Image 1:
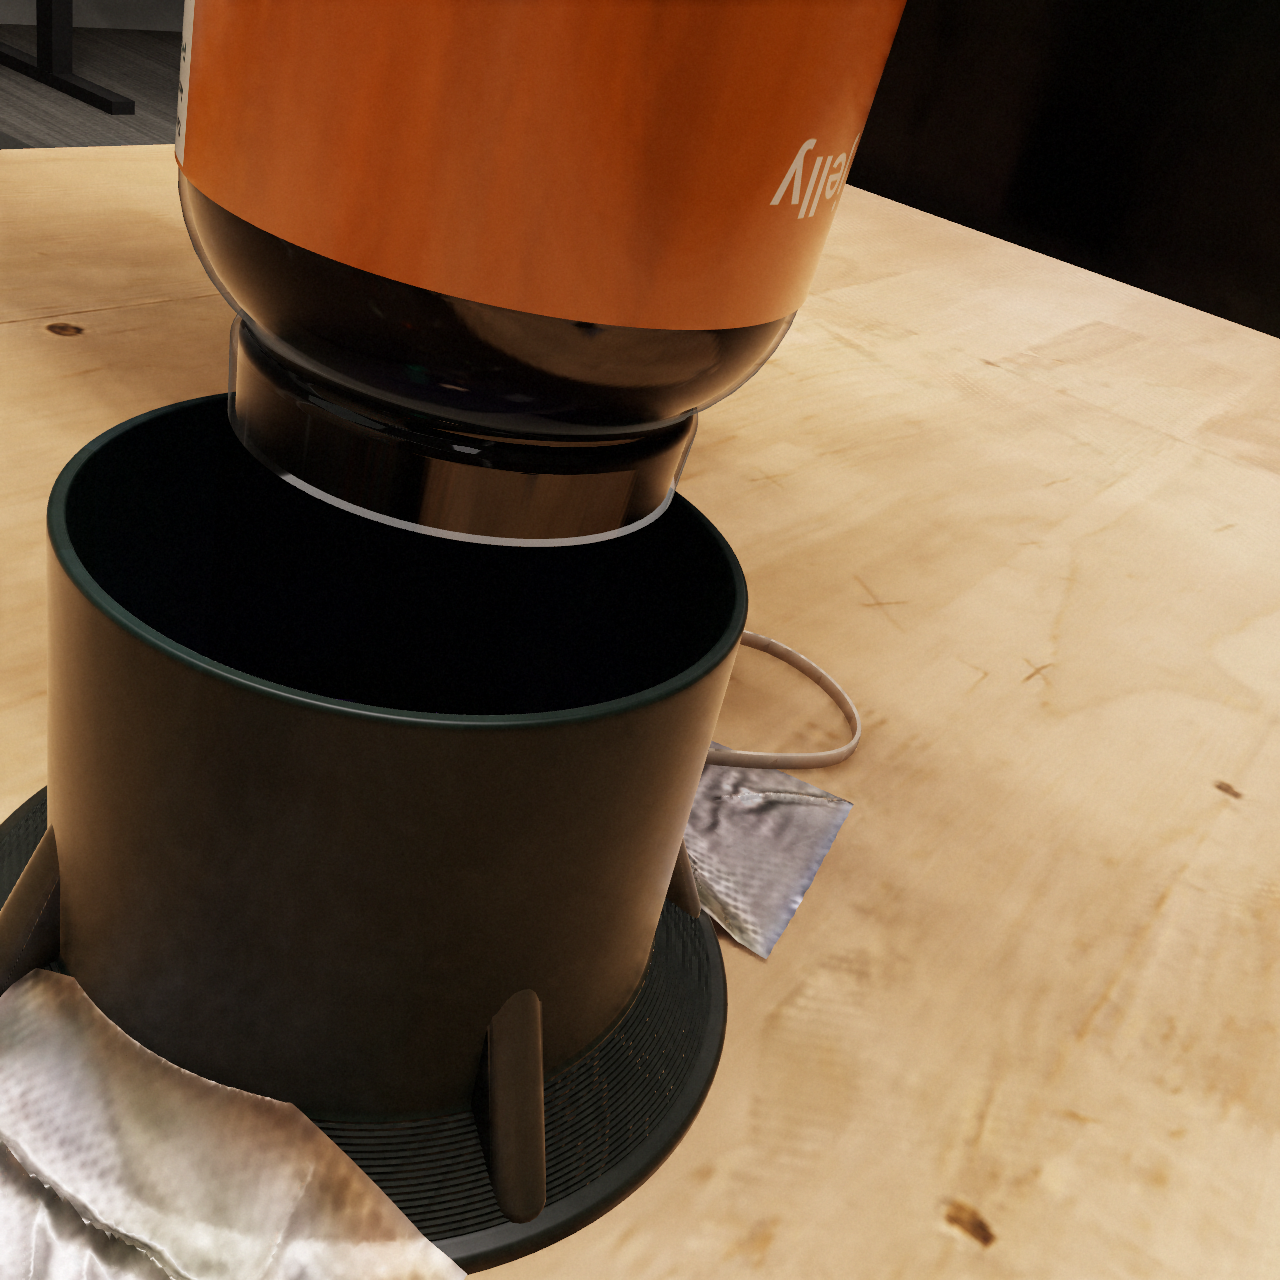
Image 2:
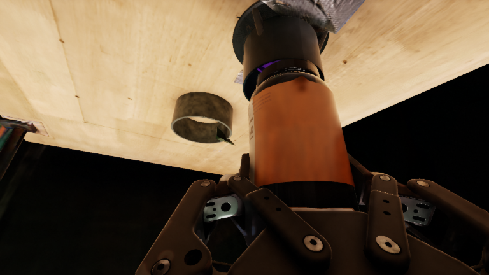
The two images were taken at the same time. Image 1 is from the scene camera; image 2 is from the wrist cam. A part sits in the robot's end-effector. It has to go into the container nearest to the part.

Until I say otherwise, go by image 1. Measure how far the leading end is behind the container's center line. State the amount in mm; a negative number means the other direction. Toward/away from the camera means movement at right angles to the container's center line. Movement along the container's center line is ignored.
16
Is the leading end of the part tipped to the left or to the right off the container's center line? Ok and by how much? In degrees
Left, 1°
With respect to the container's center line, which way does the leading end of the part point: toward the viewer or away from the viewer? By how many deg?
0°
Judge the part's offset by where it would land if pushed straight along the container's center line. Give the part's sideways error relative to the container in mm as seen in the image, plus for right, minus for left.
+3 mm
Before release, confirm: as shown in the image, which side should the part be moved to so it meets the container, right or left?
Left
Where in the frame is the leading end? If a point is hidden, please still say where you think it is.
(459, 436)
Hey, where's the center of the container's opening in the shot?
(419, 523)
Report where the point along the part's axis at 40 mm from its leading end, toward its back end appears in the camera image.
(519, 108)
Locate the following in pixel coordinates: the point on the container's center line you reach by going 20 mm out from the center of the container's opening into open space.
(442, 361)
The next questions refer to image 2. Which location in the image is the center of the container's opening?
(282, 89)
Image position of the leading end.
(286, 81)
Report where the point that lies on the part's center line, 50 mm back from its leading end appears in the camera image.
(291, 130)
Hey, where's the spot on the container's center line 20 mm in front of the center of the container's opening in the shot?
(283, 106)
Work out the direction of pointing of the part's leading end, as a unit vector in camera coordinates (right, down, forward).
[0.01, -0.90, 0.43]
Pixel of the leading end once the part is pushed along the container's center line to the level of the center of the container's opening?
(286, 77)
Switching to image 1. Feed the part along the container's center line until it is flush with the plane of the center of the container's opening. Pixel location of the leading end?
(454, 469)
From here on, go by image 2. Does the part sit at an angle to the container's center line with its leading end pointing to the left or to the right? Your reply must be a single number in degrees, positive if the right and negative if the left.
-1
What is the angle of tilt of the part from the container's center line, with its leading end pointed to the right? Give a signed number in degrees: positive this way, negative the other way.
-1
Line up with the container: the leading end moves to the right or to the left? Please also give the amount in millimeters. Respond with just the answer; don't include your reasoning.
Left, 4 mm
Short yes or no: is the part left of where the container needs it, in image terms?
No
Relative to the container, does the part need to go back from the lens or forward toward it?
Back from the lens, 16 mm.
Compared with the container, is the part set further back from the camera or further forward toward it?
Further forward
